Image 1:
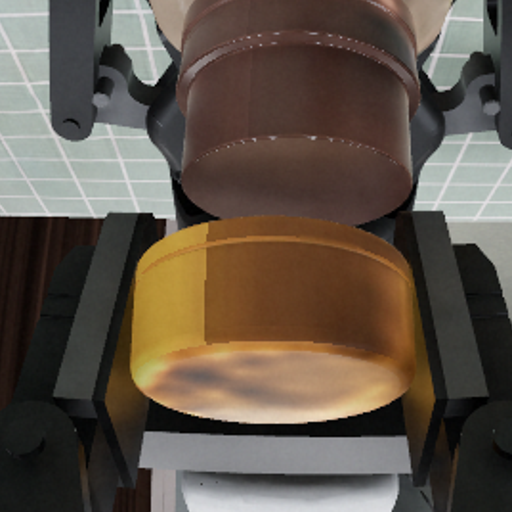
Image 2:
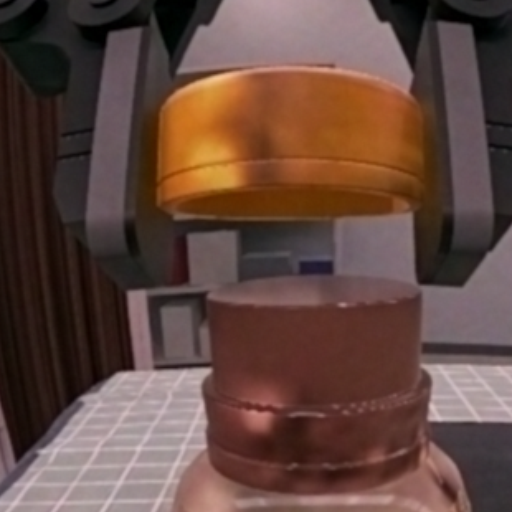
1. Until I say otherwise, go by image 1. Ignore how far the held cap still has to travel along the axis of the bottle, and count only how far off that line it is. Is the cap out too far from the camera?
Yes
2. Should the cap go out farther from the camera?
No
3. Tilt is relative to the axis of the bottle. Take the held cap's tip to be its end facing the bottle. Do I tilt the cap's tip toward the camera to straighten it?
Yes.
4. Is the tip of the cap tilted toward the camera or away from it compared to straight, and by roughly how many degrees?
Away from the camera, 8°
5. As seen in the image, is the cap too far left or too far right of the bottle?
Too far left
